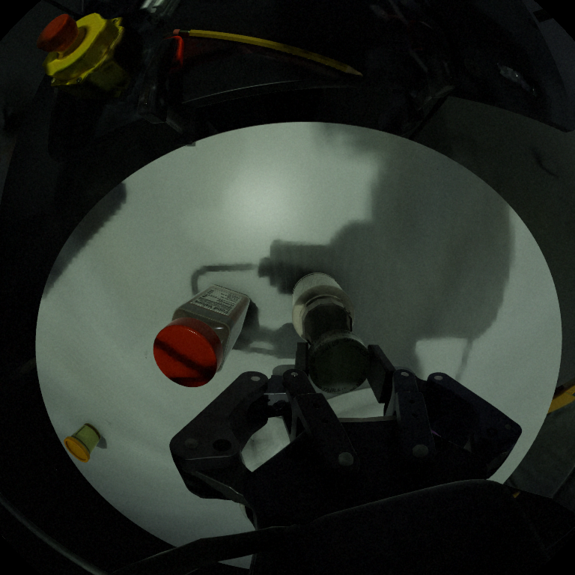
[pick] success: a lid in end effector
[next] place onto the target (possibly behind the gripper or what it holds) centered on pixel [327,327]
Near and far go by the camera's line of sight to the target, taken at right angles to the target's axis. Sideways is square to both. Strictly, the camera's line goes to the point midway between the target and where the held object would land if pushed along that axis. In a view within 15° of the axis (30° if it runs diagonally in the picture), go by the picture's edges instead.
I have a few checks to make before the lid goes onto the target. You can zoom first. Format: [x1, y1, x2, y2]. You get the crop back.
[270, 280, 410, 420]
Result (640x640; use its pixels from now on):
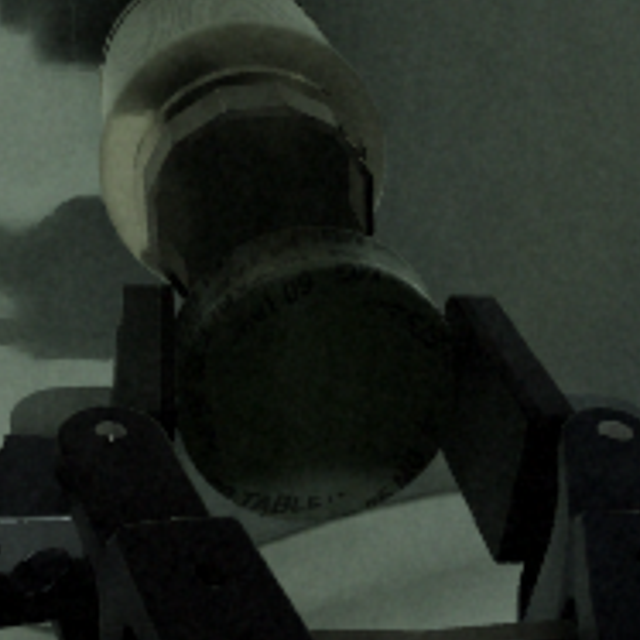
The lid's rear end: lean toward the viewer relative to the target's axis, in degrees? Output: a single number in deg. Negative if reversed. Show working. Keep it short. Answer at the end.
If it were straight, the lid would be seen about 29° from end-on
It's seen about 26° from end-on
Its rear end leans 29 - 26 = 3° toward the viewer, so its leading end points away from the viewer
Answer: 3
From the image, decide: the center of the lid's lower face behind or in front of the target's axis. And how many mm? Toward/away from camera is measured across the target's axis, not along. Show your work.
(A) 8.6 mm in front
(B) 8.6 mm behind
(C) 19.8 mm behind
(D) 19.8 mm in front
Leading end at [305, 356], target at [262, 217]
Gap along the axis ≈ 7.1 mm
Pushed straight on, it lands at [298, 333]
Its miss has a component of 121.9 px away from the viewer
Scale that way ≈ 6.17 px/mm
Offset = 121.9 / 6.17 = 19.8 mm
Answer: C
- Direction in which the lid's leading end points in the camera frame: [0.03, -0.15, 0.99]
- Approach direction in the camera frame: [0.02, -0.21, 0.98]
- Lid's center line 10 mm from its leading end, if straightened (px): [316, 389]
